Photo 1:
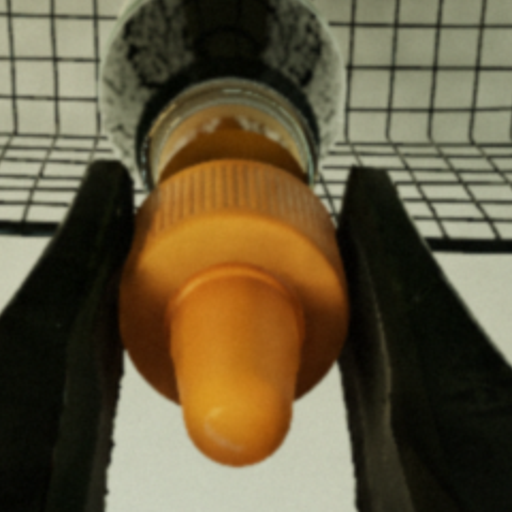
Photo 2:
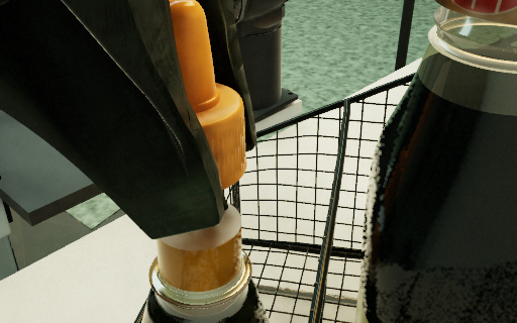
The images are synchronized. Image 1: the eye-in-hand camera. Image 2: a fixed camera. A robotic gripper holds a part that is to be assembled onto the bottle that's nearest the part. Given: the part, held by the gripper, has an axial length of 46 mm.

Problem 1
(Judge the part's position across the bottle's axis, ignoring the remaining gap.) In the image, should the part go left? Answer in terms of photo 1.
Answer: No
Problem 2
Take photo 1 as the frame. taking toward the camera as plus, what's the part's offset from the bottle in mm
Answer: -1.5 mm
